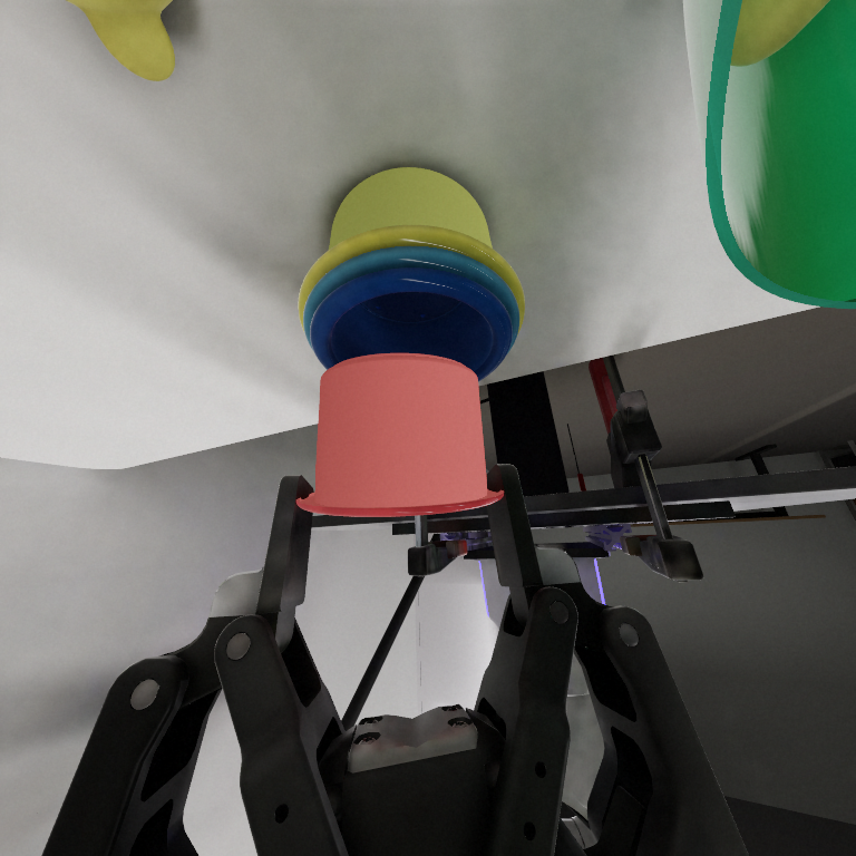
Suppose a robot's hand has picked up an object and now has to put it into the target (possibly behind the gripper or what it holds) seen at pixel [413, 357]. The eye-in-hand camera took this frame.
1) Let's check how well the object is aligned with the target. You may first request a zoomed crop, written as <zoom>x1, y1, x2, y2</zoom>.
<zoom>190, 210, 600, 620</zoom>
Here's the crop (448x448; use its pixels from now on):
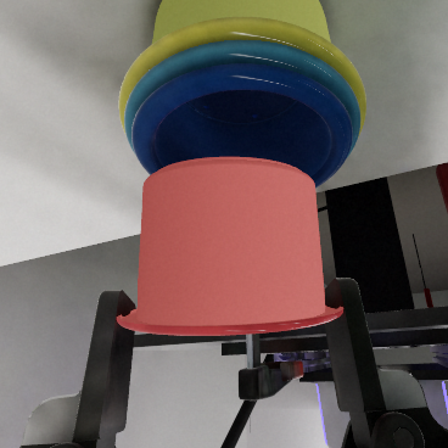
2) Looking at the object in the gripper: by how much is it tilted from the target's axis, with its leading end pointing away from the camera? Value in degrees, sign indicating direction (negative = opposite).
-14
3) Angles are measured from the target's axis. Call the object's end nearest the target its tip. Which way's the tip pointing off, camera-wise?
Toward the camera.
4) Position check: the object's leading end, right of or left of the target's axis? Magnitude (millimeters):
4.8 mm left
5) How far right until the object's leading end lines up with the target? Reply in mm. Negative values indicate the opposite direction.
4.8
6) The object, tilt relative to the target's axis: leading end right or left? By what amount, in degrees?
0°
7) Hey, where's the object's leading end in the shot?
[231, 183]
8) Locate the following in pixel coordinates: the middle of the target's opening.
[244, 161]
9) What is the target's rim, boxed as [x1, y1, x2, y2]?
[150, 91, 335, 202]
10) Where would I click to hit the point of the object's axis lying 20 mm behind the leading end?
[232, 242]
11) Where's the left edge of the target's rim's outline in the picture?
[153, 161]
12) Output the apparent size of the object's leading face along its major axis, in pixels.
164
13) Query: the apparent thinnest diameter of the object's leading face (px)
48
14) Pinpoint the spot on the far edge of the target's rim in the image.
[244, 202]
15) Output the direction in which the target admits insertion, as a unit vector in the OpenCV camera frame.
[-0.04, -0.93, 0.35]
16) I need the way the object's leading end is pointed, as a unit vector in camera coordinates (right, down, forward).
[-0.03, -0.99, 0.11]
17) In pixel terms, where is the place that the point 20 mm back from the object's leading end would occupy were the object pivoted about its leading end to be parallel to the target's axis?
[231, 239]
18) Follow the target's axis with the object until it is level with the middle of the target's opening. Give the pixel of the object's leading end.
[230, 161]
